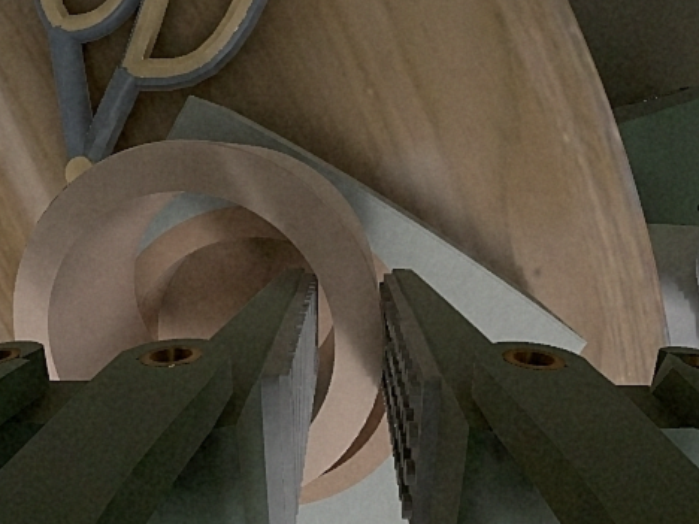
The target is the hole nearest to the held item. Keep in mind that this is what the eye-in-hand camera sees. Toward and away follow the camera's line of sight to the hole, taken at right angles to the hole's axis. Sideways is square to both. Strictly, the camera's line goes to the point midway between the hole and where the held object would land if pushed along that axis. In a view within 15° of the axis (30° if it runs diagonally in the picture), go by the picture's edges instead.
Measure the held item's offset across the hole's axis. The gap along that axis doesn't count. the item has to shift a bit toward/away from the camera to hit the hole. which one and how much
away, 20.7 mm
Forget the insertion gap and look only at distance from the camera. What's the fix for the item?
Move it away from the camera.
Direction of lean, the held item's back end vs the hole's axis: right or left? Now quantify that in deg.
1° left
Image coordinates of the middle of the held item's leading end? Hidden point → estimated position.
[233, 286]
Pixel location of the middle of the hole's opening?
[256, 373]
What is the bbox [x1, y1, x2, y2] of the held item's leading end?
[104, 145, 374, 412]
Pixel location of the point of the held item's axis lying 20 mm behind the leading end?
[216, 305]
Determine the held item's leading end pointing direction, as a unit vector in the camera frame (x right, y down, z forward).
[0.03, -0.40, 0.92]
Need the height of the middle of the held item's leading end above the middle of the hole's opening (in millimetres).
1.7
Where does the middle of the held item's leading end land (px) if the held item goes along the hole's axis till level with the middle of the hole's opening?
[234, 285]
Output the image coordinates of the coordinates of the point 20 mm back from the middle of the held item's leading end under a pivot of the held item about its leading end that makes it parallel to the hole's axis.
[217, 306]
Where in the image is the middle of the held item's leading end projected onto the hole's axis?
[255, 375]
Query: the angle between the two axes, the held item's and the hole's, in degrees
1
